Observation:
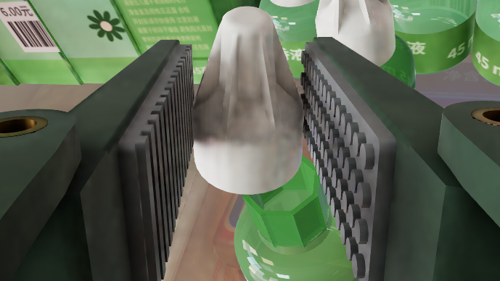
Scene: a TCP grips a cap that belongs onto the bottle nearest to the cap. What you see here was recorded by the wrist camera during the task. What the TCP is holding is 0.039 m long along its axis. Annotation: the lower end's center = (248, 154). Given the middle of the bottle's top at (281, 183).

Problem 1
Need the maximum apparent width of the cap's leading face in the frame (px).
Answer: 107
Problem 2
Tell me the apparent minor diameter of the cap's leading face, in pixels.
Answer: 75
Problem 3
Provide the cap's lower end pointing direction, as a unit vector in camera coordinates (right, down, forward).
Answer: [0.01, 0.72, 0.70]
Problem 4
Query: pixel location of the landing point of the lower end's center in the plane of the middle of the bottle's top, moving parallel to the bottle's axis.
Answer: (258, 180)
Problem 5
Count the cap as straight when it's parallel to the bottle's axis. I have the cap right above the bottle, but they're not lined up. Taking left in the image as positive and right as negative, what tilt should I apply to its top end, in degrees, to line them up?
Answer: 15°
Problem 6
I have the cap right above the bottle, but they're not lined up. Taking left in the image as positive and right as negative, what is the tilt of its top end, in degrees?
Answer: -15°
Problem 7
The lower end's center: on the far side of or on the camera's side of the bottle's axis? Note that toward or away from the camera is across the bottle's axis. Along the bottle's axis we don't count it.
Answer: far side
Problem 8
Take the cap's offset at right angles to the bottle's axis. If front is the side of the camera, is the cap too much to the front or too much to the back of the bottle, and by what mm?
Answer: Too much to the back, 3.6 mm.
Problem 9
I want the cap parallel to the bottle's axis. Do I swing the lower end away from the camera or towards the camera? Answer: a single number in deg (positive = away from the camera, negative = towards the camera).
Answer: 1
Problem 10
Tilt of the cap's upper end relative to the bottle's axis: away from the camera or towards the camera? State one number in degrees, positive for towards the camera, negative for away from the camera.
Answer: -1
